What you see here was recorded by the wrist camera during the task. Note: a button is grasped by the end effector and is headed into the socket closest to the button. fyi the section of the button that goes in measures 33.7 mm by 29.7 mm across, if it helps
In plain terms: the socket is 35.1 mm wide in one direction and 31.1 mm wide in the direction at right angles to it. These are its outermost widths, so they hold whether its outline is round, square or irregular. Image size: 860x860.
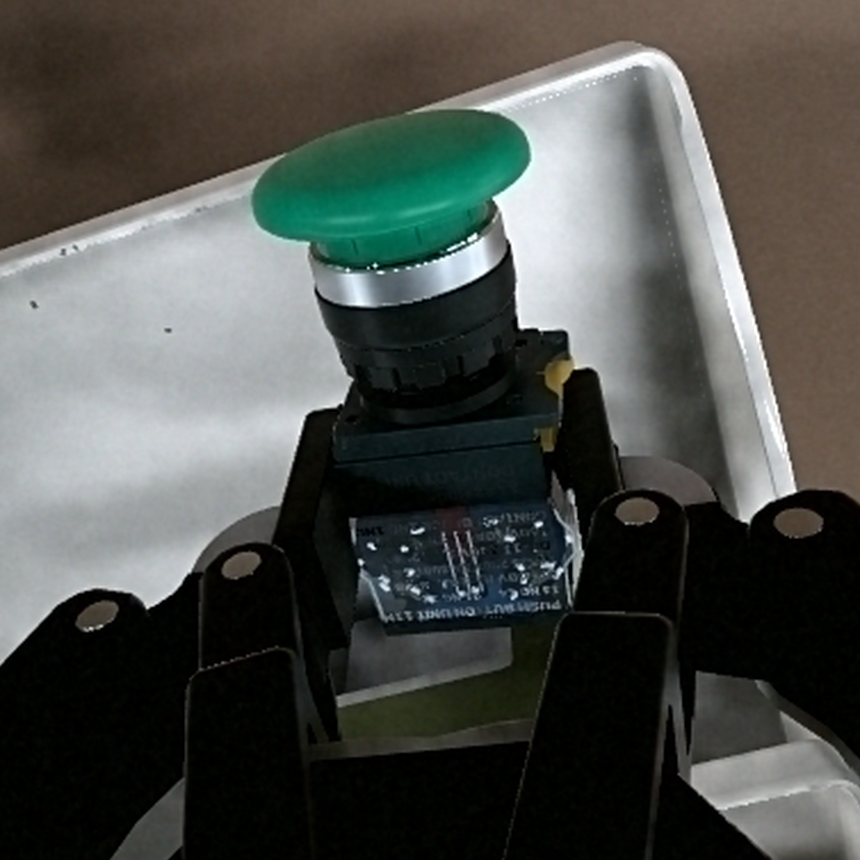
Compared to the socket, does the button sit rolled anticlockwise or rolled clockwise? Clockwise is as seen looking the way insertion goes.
Clockwise
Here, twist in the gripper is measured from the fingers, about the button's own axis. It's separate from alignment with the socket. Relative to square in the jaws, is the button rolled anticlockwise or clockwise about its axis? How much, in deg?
5 deg clockwise
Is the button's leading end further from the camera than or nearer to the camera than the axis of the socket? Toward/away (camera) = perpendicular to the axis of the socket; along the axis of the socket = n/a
Nearer
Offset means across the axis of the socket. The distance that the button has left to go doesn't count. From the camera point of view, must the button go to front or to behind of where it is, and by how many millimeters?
To behind, 12 mm
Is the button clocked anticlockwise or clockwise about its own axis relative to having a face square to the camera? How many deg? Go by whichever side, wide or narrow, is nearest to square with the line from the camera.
13 deg clockwise
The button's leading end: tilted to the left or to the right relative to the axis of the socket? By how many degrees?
8 deg left
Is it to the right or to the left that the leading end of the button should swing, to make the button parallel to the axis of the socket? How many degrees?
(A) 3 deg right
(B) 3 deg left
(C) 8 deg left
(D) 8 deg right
D
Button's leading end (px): (485, 573)
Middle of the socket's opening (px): (406, 618)
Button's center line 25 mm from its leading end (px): (458, 459)
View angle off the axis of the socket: 49 deg
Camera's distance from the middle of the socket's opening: 19.8 cm
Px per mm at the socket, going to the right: 5.2
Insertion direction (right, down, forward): [0.33, 0.77, 0.54]
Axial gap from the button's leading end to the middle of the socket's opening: 12 mm
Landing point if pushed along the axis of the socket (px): (505, 617)
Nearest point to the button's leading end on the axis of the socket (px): (384, 576)
